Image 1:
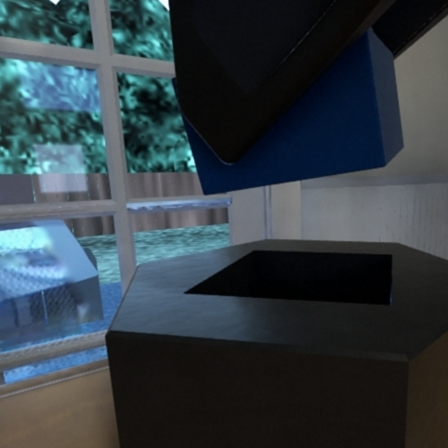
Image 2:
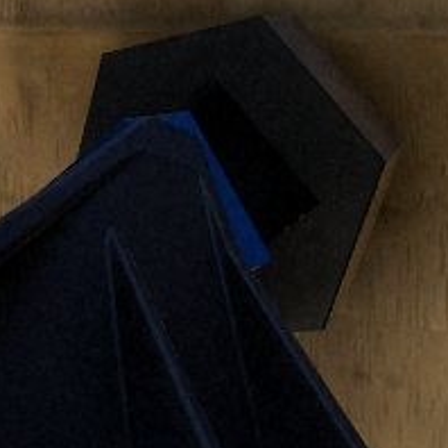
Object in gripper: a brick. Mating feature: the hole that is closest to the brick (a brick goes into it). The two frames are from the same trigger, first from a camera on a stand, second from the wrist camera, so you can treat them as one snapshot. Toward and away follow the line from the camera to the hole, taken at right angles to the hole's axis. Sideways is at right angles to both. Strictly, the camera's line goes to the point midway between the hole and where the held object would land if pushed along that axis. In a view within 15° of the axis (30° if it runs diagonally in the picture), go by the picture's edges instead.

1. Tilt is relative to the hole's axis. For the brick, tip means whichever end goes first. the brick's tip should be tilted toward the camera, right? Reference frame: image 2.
no
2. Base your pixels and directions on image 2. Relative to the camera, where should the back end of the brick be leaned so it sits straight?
Toward the camera
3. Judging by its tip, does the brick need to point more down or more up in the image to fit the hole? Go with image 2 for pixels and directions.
up
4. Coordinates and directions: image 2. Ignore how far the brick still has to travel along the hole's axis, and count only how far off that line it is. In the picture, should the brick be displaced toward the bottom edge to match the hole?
No
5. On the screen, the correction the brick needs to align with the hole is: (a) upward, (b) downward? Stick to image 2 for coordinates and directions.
(a) upward
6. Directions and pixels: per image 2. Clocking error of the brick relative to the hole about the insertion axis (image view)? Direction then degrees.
CW 7 deg
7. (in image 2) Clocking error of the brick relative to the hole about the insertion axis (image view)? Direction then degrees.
CW 7 deg
